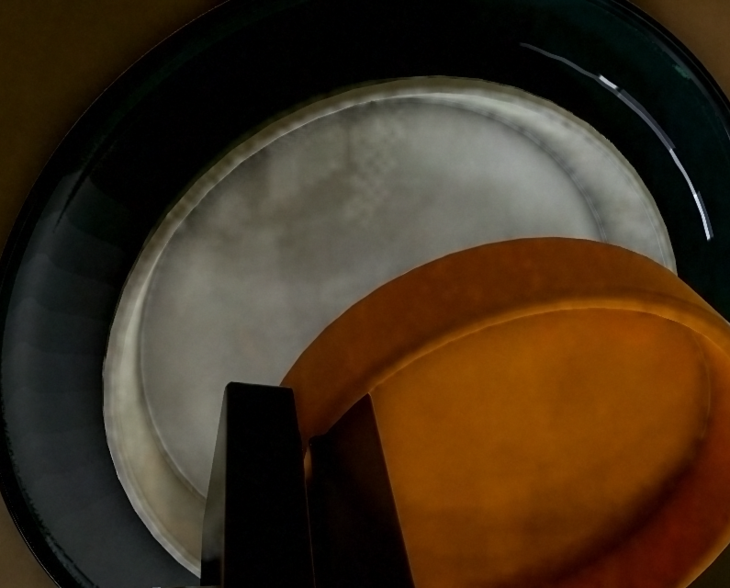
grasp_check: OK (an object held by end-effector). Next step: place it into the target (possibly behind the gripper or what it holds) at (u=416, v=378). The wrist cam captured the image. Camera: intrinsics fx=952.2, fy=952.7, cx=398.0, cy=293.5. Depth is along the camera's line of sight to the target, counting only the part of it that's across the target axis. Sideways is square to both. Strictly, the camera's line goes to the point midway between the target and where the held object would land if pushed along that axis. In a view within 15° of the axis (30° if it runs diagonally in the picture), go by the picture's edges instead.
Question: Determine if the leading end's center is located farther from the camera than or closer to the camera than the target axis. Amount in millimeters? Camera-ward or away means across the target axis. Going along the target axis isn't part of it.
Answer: 9.9 mm closer
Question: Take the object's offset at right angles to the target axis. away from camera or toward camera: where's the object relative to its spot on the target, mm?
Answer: toward camera, 9.9 mm
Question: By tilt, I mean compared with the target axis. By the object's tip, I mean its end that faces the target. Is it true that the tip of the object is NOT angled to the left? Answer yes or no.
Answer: yes
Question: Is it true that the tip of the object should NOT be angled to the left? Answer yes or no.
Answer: no
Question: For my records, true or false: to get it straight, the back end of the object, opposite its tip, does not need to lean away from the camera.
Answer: True
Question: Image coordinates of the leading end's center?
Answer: (495, 442)
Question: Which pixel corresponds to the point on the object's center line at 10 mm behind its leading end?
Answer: (523, 503)
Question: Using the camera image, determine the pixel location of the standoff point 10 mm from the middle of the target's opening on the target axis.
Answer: (436, 408)
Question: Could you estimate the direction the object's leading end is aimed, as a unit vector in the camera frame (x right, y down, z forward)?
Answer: [-0.23, -0.56, 0.80]
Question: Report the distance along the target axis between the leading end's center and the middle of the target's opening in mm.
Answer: 36.6 mm
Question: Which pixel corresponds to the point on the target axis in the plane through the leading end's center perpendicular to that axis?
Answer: (503, 513)
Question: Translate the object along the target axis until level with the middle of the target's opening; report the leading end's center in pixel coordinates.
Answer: (407, 318)
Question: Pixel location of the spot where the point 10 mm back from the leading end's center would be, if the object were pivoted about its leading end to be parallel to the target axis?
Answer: (528, 489)
